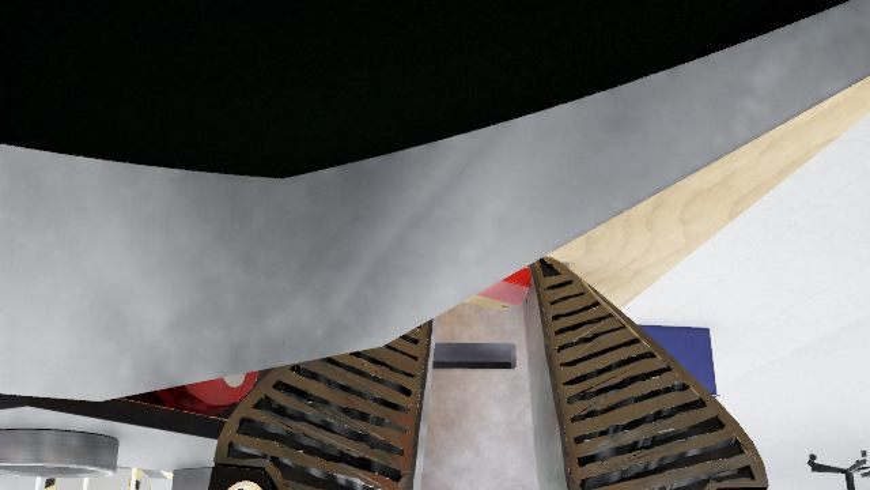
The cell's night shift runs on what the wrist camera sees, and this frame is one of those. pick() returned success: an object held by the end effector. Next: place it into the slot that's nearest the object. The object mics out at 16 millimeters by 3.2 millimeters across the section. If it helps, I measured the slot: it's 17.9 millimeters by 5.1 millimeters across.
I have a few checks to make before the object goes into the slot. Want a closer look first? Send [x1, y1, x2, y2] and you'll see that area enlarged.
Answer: [390, 180, 580, 370]
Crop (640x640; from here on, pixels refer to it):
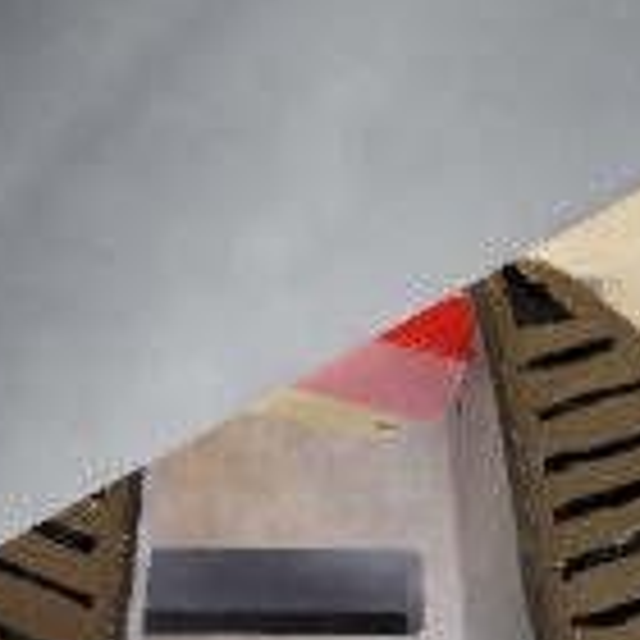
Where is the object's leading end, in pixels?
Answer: (287, 398)
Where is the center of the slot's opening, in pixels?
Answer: (268, 591)
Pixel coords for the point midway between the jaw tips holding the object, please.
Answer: (315, 290)
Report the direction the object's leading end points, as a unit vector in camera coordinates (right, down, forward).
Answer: [-0.01, 0.24, 0.97]
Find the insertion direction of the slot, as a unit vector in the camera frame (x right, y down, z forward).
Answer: [0.02, 0.33, 0.94]
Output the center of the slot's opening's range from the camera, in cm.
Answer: 19.7 cm
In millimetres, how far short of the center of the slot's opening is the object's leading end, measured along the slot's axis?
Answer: Can't tell exactly from nearly end-on: about 0 to 13 mm. A look from the side would help.
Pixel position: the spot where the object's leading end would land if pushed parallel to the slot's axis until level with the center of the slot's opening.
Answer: (284, 444)
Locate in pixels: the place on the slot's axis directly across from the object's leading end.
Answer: (270, 552)
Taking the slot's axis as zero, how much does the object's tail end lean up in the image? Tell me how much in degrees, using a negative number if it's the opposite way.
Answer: -5
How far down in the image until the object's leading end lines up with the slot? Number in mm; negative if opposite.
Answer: 9
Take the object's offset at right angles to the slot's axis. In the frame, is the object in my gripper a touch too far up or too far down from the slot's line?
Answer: up
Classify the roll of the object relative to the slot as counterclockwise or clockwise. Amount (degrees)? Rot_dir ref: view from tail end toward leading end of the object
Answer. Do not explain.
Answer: clockwise, 14°
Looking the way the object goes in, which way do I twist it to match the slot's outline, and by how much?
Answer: Counterclockwise, 14°
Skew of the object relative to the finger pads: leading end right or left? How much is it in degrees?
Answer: 0°
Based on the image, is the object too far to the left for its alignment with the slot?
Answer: No
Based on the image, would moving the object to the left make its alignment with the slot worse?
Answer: No
